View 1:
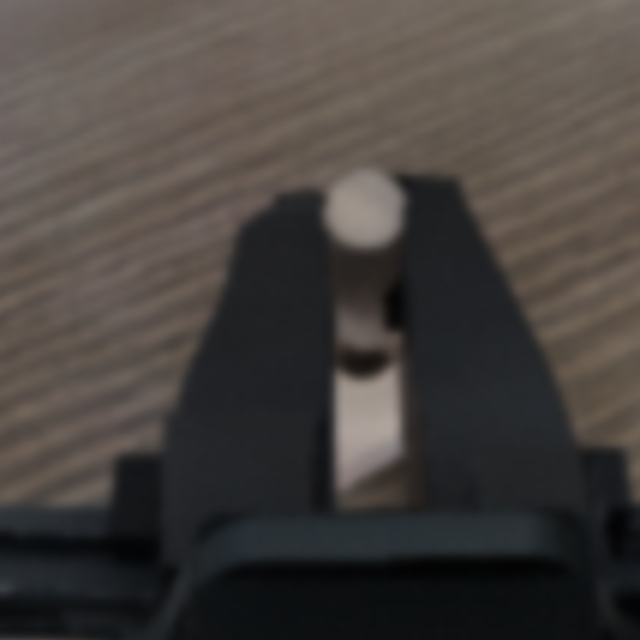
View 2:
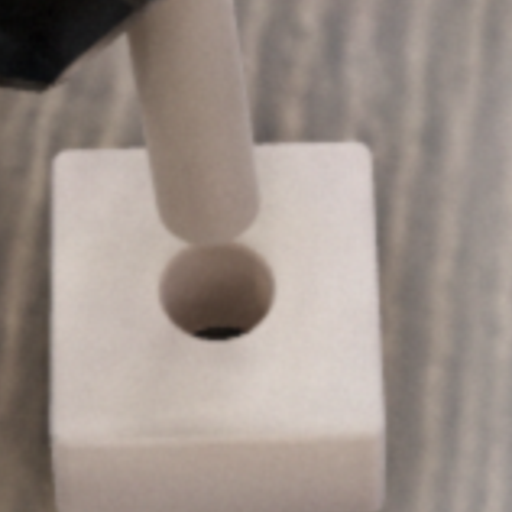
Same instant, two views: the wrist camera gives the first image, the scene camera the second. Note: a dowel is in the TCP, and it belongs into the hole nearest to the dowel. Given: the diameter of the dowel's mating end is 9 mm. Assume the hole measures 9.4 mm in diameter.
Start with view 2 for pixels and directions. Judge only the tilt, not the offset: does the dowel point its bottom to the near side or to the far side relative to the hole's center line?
Near side

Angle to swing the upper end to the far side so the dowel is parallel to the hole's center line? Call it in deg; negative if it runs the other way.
-1.8

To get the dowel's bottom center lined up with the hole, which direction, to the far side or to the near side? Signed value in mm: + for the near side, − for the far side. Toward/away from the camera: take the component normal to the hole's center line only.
-0.2

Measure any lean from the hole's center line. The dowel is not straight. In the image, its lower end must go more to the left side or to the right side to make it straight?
left

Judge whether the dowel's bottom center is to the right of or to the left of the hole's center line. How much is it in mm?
0.4 mm left
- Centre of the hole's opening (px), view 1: (363, 346)
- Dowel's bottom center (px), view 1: (366, 318)
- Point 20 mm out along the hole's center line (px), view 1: (362, 305)
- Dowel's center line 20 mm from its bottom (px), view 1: (364, 280)
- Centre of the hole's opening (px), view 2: (217, 287)
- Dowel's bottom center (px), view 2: (208, 202)
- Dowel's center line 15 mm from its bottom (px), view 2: (195, 104)
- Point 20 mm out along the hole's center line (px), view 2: (212, 167)
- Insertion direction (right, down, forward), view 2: [-0.03, 0.50, 0.87]
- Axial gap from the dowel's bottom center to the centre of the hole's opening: 14.6 mm
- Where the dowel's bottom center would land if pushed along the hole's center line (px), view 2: (212, 290)
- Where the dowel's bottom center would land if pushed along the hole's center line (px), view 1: (366, 348)
